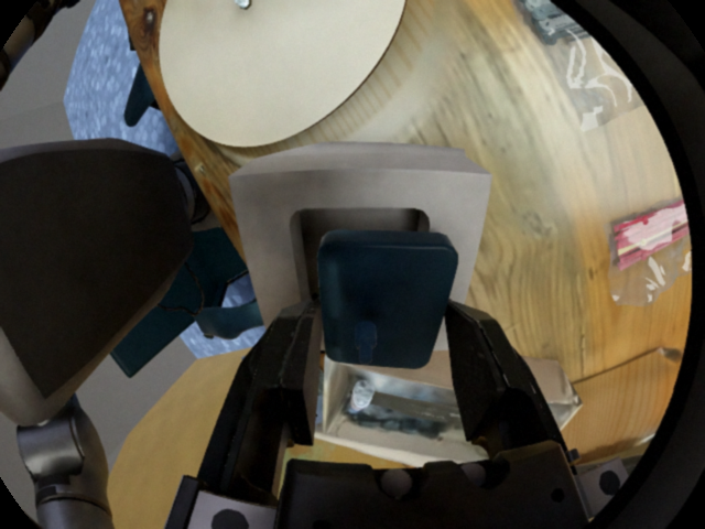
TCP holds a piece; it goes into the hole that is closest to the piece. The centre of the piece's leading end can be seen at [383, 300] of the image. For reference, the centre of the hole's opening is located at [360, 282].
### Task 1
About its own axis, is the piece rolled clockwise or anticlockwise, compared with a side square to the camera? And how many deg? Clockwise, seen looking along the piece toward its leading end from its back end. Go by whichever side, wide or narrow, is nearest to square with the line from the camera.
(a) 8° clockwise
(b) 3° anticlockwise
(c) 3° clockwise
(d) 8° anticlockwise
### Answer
a
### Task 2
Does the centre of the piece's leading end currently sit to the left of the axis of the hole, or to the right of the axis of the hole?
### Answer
Right
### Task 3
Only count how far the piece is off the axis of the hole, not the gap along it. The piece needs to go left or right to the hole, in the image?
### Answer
Left
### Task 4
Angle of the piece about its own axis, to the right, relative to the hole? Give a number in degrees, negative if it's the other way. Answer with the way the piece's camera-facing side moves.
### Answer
1
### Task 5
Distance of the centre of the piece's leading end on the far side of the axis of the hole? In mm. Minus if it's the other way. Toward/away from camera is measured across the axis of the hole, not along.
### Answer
3.4
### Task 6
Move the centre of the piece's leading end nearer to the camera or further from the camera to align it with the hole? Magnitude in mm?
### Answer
Nearer, 3.4 mm
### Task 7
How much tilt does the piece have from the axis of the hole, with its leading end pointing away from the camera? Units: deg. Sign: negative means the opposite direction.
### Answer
3
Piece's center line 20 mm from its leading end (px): [386, 337]
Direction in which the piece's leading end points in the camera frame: [0.03, -0.51, 0.86]
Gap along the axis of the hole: 7.9 mm
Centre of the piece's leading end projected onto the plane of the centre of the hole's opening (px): [381, 288]
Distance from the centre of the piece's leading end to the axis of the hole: 9.5 mm
